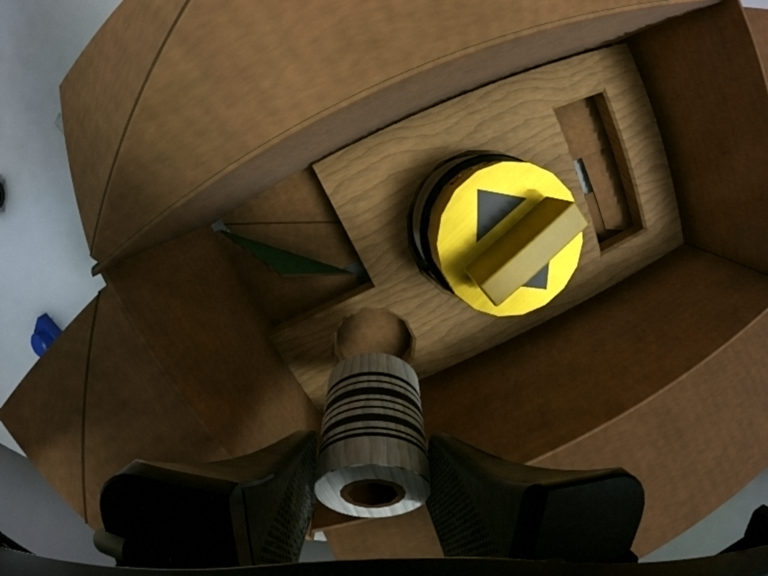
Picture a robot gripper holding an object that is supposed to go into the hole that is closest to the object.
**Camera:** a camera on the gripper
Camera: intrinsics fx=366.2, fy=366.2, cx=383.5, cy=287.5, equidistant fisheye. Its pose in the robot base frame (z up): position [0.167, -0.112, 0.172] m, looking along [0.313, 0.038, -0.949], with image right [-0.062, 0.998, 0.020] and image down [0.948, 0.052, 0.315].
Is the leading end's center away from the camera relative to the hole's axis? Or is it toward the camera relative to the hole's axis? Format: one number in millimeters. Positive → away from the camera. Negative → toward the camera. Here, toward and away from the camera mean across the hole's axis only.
-2.2
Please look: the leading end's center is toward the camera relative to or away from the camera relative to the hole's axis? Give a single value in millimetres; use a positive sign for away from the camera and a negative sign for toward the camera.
-2.2
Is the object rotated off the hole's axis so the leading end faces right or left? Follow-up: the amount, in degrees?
0 deg
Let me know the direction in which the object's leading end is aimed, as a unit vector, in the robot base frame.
[-0.20, -0.01, -0.98]
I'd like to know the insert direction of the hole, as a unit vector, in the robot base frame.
[0.00, 0.00, -1.00]
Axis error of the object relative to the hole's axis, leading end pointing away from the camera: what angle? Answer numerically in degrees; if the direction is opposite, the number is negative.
-11
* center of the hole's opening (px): (373, 346)
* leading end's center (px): (373, 386)
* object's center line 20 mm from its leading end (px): (372, 427)
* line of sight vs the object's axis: 45 deg
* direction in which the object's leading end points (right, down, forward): [-0.02, -0.50, 0.87]
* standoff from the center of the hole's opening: 36.6 mm
